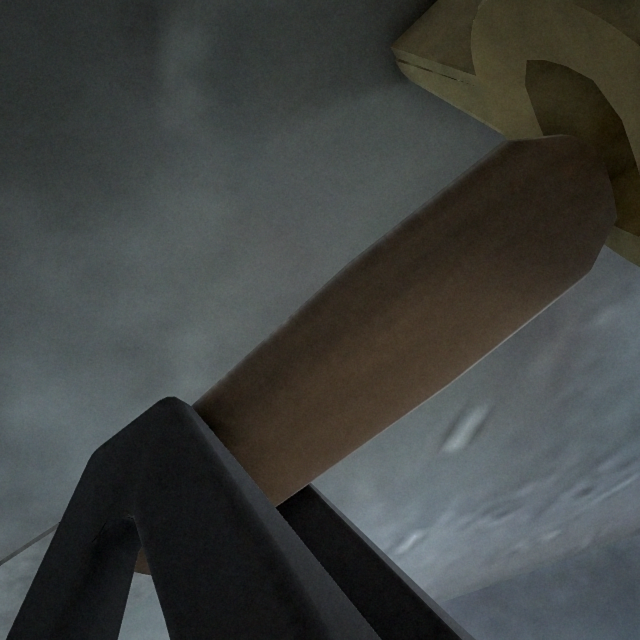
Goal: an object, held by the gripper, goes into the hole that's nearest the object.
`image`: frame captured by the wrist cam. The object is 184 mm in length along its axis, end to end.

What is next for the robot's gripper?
Tilt the object's tail end 5° away from the camera, pivoting on its leading end. Move the object 2.6 mm up in the image. Then push it straight in.
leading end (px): (587, 181)
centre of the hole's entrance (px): (586, 154)
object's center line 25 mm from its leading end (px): (425, 309)
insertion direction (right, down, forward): [0.75, -0.63, -0.22]
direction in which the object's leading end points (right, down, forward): [0.77, -0.63, -0.14]
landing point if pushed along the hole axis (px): (598, 172)
